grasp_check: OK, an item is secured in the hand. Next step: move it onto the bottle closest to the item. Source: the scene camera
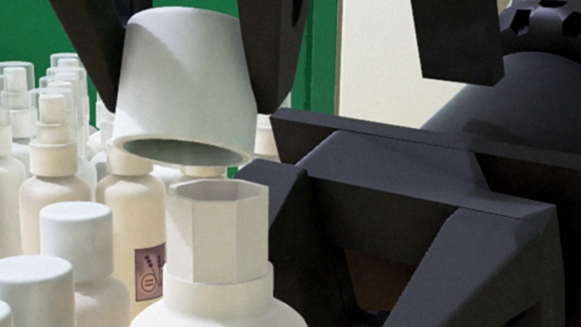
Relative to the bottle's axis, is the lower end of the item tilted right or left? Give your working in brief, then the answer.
Lower end at [183, 153]
20 mm back along its center line: [194, 44]
If it were straight, that would be at [182, 39]
The difference has a component of 11.2 px right
At about 5.71 px/mm, that's 11.2 / 5.71 = 2.0 mm
Its rear end leans asin(2.0 / 20) = 6° that way, so its lower end points left
=> left

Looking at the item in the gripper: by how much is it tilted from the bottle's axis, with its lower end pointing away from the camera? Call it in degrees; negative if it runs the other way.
-23

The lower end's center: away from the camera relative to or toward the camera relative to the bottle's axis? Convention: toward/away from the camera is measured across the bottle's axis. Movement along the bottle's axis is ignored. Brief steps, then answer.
Lower end at [183, 153], bottle at [218, 190]
Gap along the axis ≈ 8.2 mm
Pushed straight on, it lands at [183, 198]
Its miss has a component of 8.3 px toward the camera
Scale that way ≈ 1.3 px/mm
Offset = 8.3 / 1.3 = 6.4 mm
=> toward

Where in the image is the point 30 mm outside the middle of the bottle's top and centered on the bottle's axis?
[219, 26]

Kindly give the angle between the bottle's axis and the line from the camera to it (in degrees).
76°

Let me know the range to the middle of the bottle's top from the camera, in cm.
19.5 cm

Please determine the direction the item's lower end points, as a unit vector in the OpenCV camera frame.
[-0.08, 0.99, -0.13]
